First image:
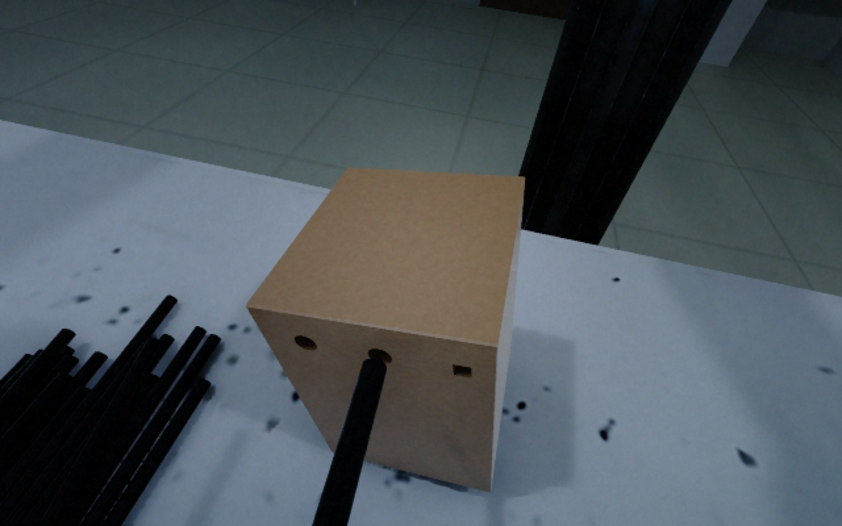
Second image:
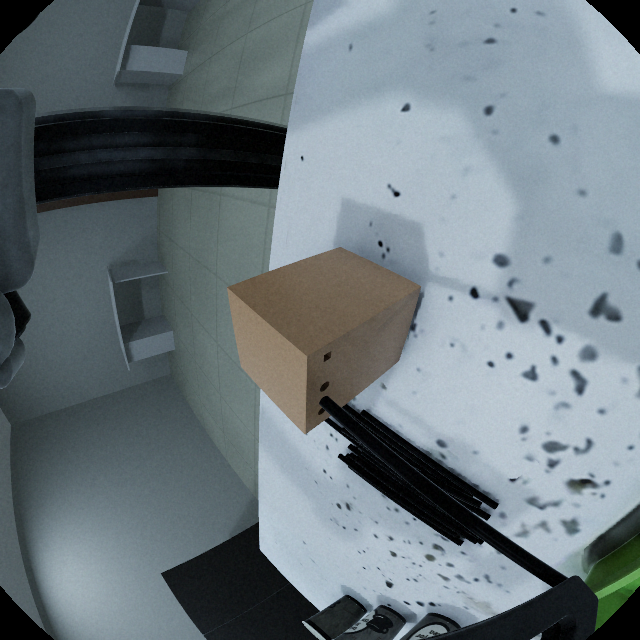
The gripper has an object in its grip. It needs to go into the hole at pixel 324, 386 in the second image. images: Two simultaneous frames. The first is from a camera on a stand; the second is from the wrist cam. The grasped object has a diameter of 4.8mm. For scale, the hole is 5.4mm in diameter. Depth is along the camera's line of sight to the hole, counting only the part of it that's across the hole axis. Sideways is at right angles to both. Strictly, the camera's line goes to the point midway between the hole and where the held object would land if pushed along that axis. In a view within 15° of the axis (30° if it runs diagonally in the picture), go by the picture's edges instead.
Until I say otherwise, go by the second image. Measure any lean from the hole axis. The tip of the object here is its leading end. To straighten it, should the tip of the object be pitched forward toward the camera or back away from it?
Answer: The tip should be pitched forward toward the camera.
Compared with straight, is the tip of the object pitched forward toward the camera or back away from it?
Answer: The tip is pitched back away from the camera.
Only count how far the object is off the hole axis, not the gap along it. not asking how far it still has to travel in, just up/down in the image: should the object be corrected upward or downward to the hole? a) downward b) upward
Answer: b
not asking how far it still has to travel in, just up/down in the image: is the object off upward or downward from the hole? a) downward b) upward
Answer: a
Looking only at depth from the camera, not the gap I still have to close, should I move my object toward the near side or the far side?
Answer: Toward the far side.
